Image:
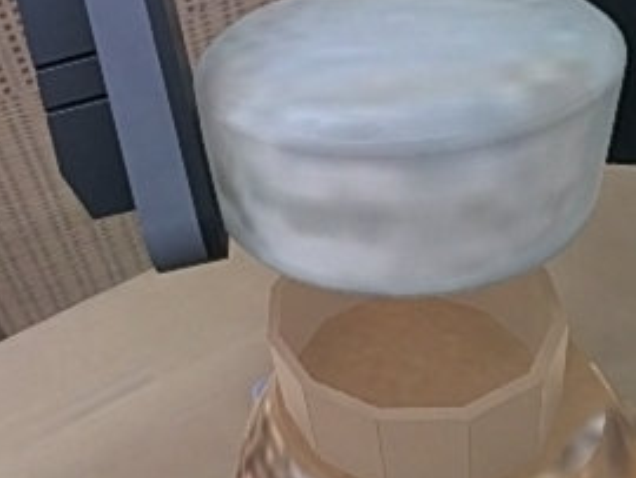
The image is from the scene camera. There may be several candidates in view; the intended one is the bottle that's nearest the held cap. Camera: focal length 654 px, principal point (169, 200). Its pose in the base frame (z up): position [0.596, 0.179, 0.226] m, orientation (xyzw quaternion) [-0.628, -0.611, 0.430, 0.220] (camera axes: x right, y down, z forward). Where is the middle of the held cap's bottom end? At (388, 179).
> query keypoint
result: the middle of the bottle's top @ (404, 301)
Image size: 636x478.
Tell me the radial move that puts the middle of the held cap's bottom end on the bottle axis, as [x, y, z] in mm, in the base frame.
[3.6, -0.1, 0.0]
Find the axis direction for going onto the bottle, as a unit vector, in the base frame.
[0.00, 0.00, -1.00]
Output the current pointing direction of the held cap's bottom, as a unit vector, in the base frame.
[0.00, -0.08, -1.00]
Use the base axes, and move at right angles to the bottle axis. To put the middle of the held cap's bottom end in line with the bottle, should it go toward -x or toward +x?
+x
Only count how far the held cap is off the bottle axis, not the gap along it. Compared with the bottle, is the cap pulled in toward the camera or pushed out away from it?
Pushed out
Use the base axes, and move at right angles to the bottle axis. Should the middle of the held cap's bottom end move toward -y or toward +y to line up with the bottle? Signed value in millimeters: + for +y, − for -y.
-0.1
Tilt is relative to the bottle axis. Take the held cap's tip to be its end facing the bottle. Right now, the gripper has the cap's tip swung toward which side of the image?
Left
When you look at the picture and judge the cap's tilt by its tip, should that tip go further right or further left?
The tip should go further right.
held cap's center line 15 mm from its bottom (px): (388, 52)
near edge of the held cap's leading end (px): (402, 303)
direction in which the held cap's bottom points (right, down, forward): [0.19, 0.81, 0.55]
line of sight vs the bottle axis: 45°
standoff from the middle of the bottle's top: 15.3 mm
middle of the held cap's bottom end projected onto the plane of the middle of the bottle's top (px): (400, 281)
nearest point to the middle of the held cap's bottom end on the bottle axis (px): (392, 198)
